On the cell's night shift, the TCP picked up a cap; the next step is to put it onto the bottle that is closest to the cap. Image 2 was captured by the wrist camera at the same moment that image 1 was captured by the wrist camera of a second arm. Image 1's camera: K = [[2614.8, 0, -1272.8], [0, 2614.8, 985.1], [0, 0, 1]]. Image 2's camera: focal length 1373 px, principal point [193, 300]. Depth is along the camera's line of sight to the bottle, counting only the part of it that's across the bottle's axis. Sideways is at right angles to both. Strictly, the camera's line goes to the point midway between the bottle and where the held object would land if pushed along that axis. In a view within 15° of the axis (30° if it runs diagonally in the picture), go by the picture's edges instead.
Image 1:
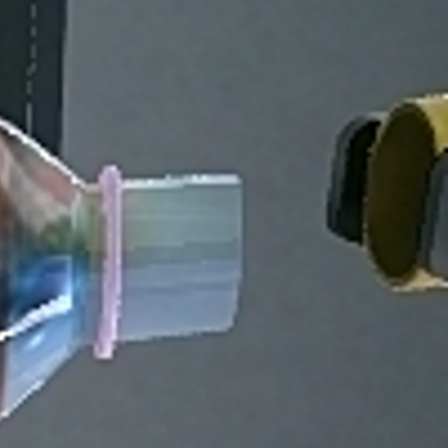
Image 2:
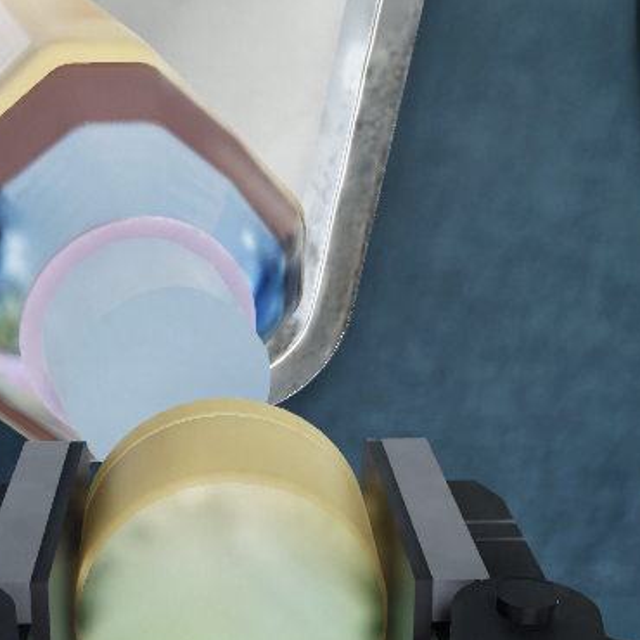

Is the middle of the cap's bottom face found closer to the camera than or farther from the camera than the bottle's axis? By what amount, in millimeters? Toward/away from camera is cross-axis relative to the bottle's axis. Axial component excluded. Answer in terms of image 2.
Farther, 7.4 mm

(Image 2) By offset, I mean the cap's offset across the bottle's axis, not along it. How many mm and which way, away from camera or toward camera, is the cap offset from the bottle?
7.4 mm away from the camera.

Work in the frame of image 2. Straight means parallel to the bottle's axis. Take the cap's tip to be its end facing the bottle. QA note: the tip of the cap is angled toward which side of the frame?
Right

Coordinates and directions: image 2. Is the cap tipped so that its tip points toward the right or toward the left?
Its tip points toward the right.

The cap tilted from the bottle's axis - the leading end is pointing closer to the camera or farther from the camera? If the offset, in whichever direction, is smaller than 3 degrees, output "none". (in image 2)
Farther

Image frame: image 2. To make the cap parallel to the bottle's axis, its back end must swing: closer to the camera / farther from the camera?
Farther
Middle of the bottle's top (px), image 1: [232, 251]
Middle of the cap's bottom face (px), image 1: [400, 195]
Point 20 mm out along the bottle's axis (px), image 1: [361, 241]
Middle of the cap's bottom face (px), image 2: [224, 528]
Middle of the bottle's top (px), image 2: [169, 386]
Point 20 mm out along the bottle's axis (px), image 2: [204, 450]
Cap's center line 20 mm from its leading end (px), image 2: [228, 618]
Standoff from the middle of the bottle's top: 25.1 mm
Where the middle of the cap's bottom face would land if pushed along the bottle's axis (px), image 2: [179, 439]
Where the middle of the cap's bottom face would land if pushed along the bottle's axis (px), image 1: [236, 210]

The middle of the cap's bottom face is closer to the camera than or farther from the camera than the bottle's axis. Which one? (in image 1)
Closer

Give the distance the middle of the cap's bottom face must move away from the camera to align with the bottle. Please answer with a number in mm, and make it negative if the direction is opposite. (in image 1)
2.6
